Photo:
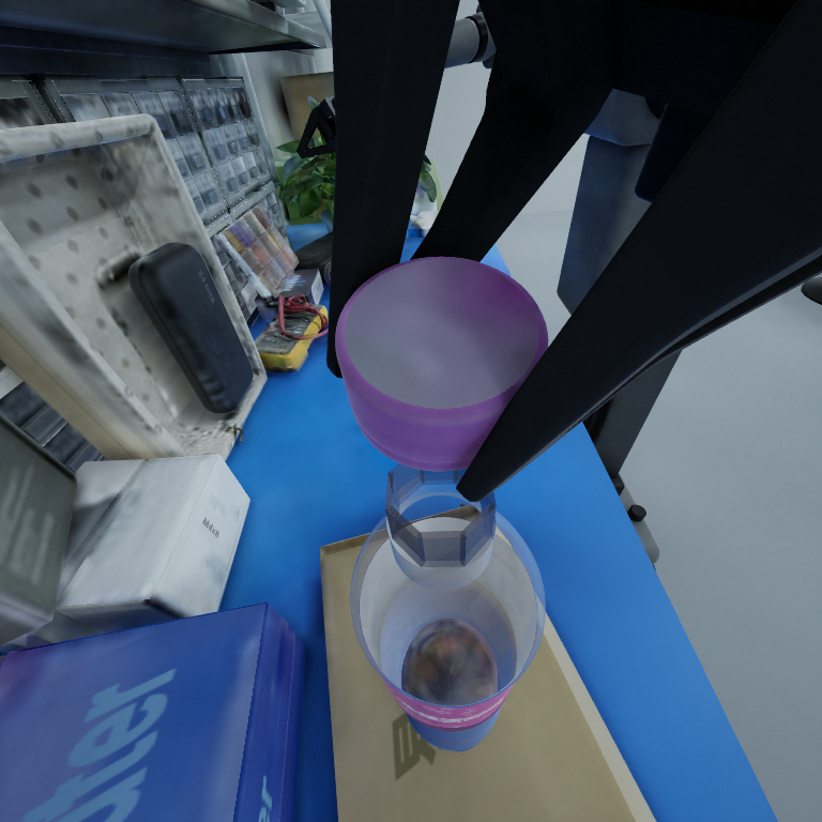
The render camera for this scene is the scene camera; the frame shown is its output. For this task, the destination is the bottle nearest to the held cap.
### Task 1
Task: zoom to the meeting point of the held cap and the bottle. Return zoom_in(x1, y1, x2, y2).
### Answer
zoom_in(150, 190, 590, 630)
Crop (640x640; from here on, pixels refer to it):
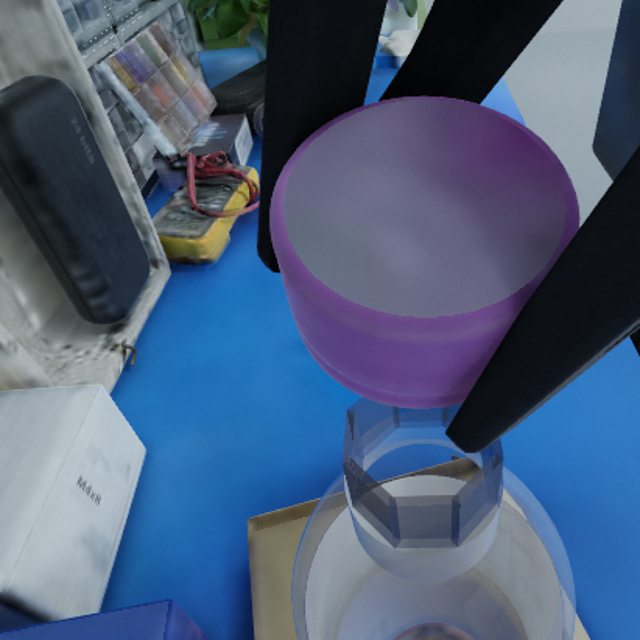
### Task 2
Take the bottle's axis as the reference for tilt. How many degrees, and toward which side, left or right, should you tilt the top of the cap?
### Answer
3 degrees, left
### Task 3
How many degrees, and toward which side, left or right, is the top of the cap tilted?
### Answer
3 degrees, right
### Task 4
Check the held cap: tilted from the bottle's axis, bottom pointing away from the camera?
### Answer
Yes
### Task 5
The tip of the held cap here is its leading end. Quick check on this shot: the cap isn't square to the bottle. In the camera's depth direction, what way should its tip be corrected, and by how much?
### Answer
Toward the camera, 19°
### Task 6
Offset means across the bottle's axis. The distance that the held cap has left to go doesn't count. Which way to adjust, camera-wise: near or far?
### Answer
Near.
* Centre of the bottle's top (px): (420, 432)
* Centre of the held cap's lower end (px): (417, 290)
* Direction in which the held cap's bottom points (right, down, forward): [0.04, 0.47, 0.88]
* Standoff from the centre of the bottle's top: 24.8 mm
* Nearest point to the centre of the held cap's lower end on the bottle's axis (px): (415, 309)
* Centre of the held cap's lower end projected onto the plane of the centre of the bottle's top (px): (422, 414)
